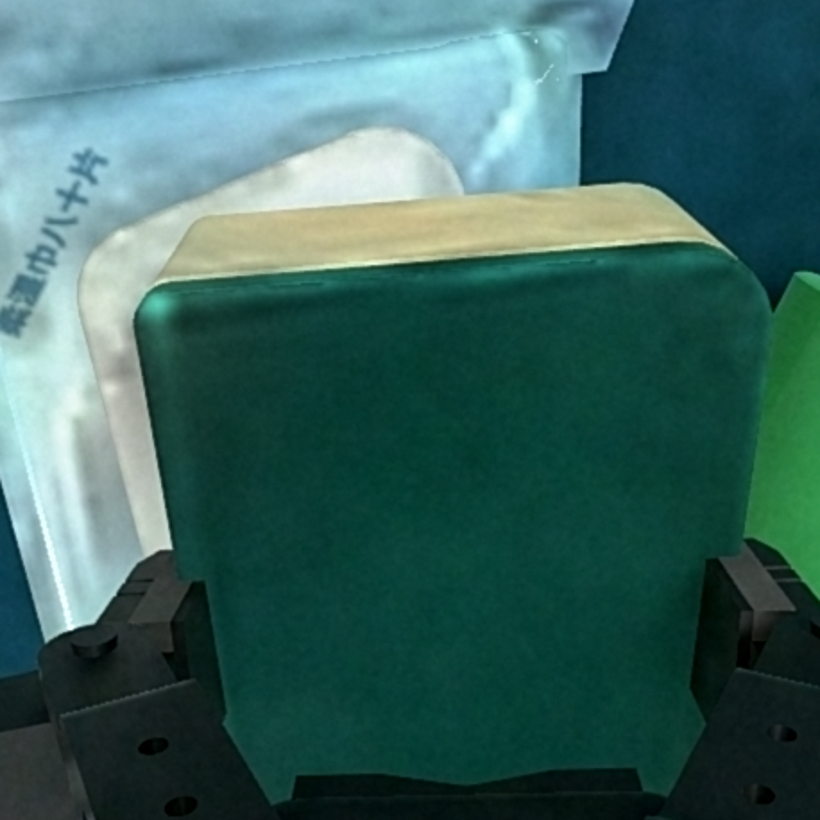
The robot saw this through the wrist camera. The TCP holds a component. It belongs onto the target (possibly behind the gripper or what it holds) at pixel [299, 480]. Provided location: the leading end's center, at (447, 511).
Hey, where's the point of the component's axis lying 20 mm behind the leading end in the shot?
(455, 578)
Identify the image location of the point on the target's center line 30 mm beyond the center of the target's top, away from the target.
(285, 561)
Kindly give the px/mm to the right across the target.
5.4
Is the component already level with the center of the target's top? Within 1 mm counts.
No
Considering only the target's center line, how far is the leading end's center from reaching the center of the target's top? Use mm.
19 mm
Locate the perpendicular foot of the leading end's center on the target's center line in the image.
(291, 527)
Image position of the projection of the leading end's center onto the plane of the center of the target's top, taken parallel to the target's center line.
(441, 466)
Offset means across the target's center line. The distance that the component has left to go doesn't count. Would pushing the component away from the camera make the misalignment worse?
No
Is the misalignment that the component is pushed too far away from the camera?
No
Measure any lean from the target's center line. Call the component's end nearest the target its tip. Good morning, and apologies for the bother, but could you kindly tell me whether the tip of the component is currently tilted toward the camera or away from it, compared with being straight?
Toward
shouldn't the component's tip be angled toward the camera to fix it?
no
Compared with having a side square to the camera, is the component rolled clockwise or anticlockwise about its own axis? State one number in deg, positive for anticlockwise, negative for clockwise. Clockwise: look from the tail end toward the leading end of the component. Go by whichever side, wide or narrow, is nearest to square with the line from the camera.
-5
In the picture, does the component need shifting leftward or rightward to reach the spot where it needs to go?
It needs shifting leftward.
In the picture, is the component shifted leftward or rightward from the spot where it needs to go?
It's shifted rightward.
